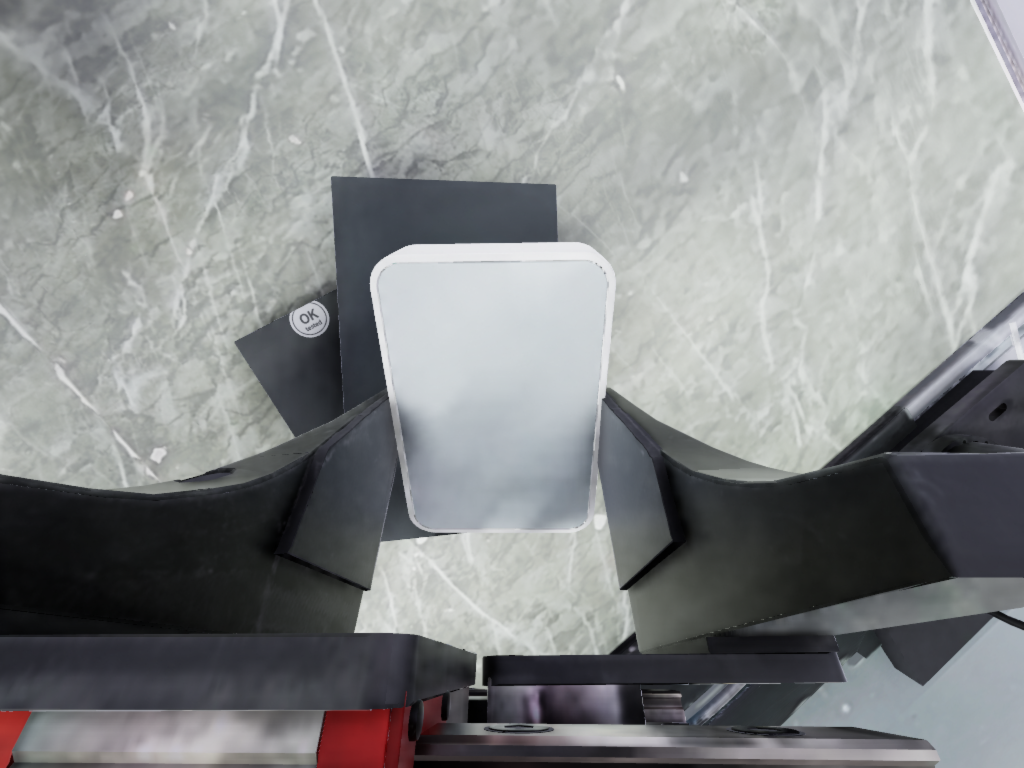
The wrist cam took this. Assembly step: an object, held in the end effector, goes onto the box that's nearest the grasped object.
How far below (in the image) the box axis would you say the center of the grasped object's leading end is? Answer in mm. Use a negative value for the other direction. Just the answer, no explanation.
10.0
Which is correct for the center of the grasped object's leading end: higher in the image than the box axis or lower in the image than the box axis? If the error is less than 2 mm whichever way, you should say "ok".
Lower
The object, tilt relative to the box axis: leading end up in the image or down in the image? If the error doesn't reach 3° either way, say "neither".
Up
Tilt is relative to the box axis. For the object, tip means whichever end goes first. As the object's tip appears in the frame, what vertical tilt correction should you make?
Tip tilted down
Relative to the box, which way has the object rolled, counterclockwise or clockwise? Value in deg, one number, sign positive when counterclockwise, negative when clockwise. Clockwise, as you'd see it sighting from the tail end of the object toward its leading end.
1
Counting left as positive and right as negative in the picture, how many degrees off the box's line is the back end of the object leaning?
10°
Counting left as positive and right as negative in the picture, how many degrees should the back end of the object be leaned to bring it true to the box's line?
-10°
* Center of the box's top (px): [456, 360]
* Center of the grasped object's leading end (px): [500, 385]
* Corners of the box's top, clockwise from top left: [329, 174], [557, 182], [568, 523], [350, 546]
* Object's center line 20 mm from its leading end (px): [497, 412]
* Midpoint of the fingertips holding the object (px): [498, 382]
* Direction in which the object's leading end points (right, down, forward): [0.02, -0.45, 0.89]
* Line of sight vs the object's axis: 27°
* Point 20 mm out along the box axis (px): [458, 359]
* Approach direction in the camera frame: [-0.17, -0.04, 0.98]
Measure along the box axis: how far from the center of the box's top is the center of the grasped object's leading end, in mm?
Can't tell exactly from nearly end-on: probably 19 to 39 mm. A look from the side would help.
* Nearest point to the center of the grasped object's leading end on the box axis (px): [460, 358]
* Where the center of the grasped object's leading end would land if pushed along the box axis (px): [489, 382]
